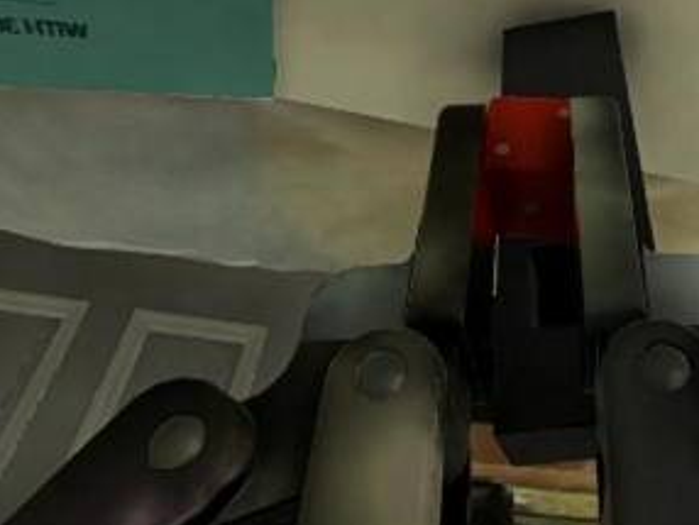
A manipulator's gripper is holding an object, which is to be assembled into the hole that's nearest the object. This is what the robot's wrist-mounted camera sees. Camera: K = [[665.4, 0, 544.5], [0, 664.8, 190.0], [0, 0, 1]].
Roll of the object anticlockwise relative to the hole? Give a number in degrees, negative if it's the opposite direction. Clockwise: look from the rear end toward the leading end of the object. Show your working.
Across its leading end, its midline runs from (491, 199) to (587, 204)
Matched to the hole, that would run from (491, 204) to (587, 199)
So it's rolled about 8° clockwise
Final answer: -8
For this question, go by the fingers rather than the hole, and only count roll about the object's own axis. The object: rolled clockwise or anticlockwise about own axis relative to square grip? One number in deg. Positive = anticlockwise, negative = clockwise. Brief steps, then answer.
Across its leading end, its midline runs from (491, 199) to (587, 204)
Square in the fingers, that would run from (491, 203) to (587, 200)
So it's rolled about 7° clockwise
Final answer: -7
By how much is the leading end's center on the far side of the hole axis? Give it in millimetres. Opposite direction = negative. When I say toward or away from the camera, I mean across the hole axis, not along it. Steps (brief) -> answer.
Leading end at (539, 202), hole at (575, 280)
Gap along the axis ≈ 22.1 mm
Pushed straight in, it lands at (561, 276)
Its miss has a component of 8.2 px further from the camera
Scale that way ≈ 4.37 px/mm
Offset = 8.2 / 4.37 = 1.9 mm
Final answer: 1.9
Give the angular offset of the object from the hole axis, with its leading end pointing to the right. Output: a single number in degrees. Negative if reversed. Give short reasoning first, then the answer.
Leading end at (539, 202)
10 mm back along its center line: (536, 159)
If it were straight, that would be at (526, 160)
The difference has a component of 9.6 px to the right
At about 6.46 px/mm, that's 9.6 / 6.46 = 1.5 mm
Its rear end leans asin(1.5 / 10) = 9° that way, so its leading end points to the left
Final answer: -9
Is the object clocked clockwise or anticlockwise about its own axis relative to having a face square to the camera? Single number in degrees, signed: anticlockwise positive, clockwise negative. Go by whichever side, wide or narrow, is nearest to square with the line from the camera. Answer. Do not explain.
-10
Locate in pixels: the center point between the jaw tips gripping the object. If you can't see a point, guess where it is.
(530, 148)
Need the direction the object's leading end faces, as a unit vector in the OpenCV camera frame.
[0.04, 0.67, 0.74]
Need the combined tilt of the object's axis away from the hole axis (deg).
9°
